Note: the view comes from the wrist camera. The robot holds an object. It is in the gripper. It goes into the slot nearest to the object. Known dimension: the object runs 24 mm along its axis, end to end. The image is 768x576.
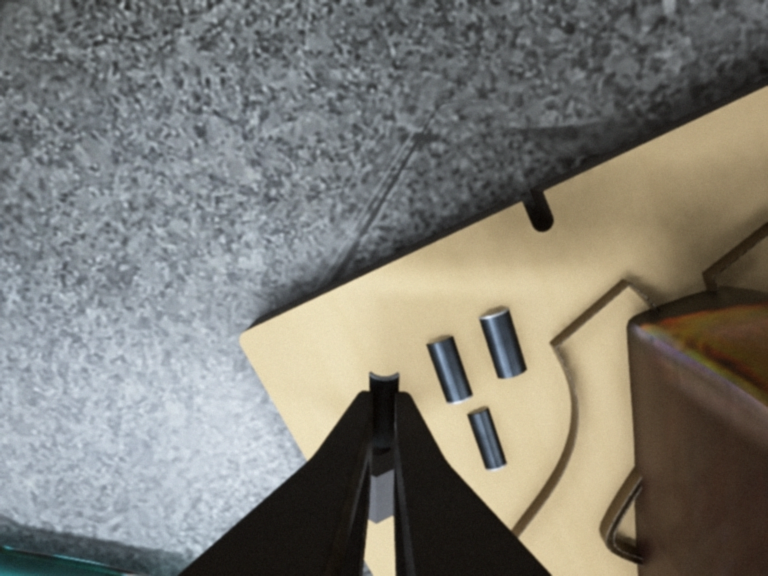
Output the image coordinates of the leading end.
(383, 444)
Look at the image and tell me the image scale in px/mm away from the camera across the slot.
3.2
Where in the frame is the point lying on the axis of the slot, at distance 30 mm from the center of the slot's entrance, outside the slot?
(376, 368)
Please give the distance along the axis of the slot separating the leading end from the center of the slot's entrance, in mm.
8
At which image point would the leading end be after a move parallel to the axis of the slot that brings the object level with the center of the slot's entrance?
(383, 465)
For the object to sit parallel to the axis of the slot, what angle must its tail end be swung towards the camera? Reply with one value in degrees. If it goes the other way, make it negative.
-1
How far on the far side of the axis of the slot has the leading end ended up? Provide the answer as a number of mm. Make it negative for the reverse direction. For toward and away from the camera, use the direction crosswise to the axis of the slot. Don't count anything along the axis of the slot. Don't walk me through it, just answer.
-4
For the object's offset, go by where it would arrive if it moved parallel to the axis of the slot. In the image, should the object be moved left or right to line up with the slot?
Left
